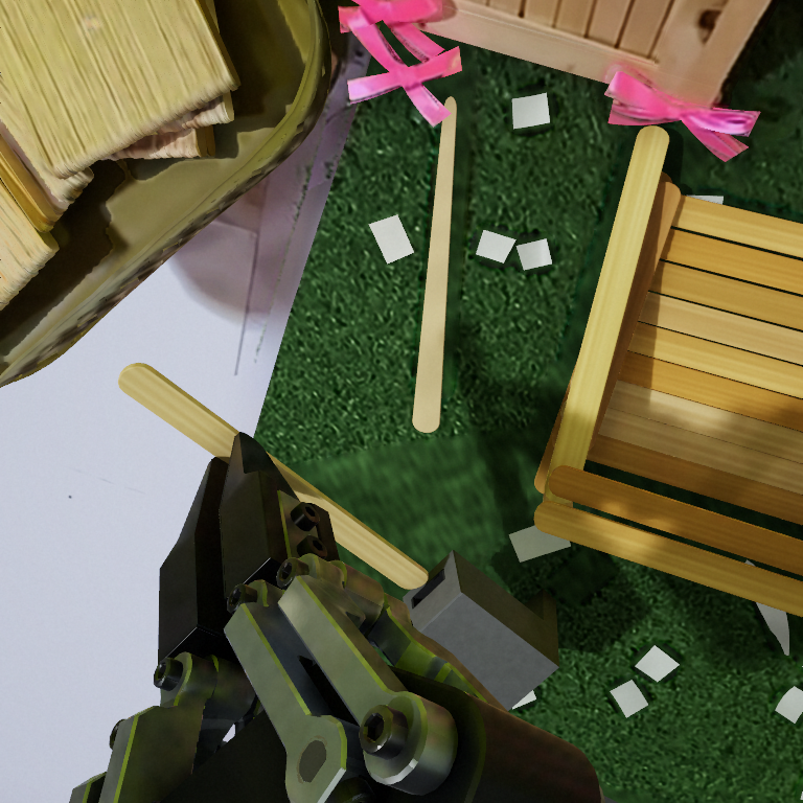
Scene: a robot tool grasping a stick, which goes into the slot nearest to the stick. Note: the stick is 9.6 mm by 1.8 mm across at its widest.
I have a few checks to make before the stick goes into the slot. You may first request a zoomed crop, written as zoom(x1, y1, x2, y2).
zoom(320, 480, 490, 650)
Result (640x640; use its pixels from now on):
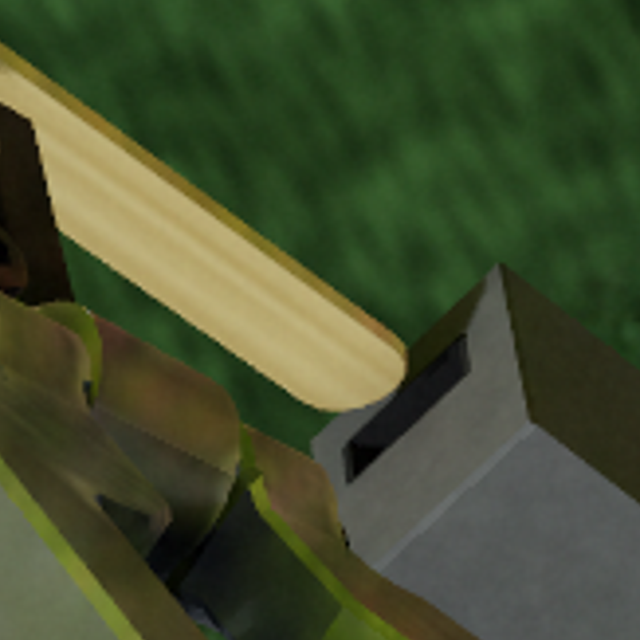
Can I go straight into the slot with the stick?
Not yet. Tilt the stick's tail end 15.9° to the far side, pivoting on its leading end. Twist it 12.4° counterclockwise, as seen from its tail end. Then guide it straight in.
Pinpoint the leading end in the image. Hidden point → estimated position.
(381, 391)
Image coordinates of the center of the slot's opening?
(405, 409)
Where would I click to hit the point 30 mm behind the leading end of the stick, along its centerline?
(133, 213)
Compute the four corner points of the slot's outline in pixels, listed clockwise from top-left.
(349, 441), (457, 339), (463, 375), (353, 478)
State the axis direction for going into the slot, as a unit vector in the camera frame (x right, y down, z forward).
[0.74, 0.62, 0.28]
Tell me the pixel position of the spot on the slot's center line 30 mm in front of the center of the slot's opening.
(124, 195)
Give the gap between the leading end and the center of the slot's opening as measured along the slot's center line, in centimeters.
0.25 cm
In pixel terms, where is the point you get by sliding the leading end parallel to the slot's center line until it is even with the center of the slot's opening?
(403, 408)
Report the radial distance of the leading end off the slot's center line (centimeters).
0.03 cm
